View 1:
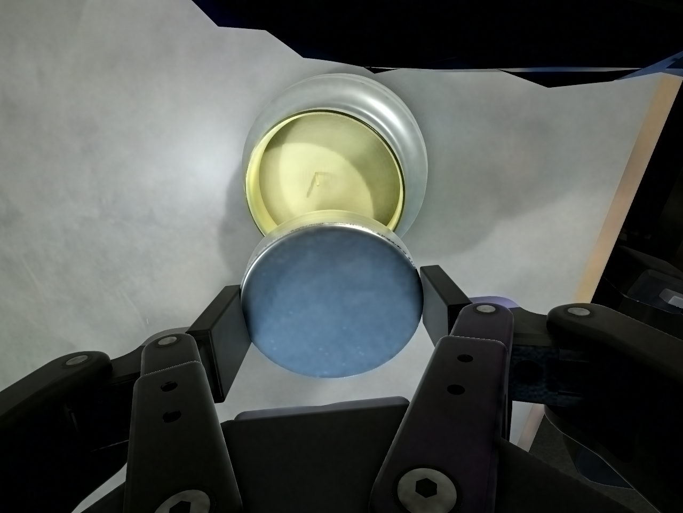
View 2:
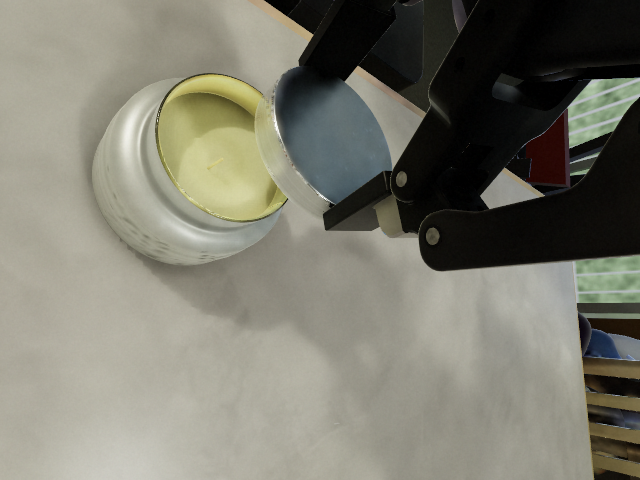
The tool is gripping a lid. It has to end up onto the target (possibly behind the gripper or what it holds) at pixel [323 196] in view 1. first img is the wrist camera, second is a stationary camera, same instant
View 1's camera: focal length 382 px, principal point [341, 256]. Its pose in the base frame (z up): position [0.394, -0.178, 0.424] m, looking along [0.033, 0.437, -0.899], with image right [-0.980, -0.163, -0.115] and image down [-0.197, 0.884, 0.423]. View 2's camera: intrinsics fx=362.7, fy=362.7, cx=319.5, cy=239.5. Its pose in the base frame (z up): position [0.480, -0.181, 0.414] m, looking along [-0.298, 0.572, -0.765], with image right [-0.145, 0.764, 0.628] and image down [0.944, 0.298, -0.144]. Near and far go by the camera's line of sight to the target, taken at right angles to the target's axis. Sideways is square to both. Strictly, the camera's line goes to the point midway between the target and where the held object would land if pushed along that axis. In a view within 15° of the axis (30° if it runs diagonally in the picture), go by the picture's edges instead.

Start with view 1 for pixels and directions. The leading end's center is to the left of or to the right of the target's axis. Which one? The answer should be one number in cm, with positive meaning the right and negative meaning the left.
1.5
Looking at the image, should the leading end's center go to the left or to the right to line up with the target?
left
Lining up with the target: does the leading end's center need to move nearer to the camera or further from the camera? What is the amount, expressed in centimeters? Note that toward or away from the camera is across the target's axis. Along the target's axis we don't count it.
nearer, 2.9 cm
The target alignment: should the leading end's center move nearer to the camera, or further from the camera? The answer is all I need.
nearer
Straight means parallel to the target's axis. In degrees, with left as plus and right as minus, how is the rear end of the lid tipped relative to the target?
-9°
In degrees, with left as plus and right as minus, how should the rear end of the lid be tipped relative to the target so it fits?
+9°
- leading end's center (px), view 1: [331, 290]
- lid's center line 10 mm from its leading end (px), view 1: [331, 305]
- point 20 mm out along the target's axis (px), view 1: [313, 213]
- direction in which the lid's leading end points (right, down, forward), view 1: [-0.04, -0.44, 0.90]
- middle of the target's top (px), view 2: [236, 147]
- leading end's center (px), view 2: [320, 152]
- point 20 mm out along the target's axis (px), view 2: [262, 127]
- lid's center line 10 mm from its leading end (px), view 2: [336, 140]
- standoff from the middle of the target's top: 1.1 cm
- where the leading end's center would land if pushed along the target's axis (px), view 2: [305, 160]
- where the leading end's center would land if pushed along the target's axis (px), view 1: [335, 276]
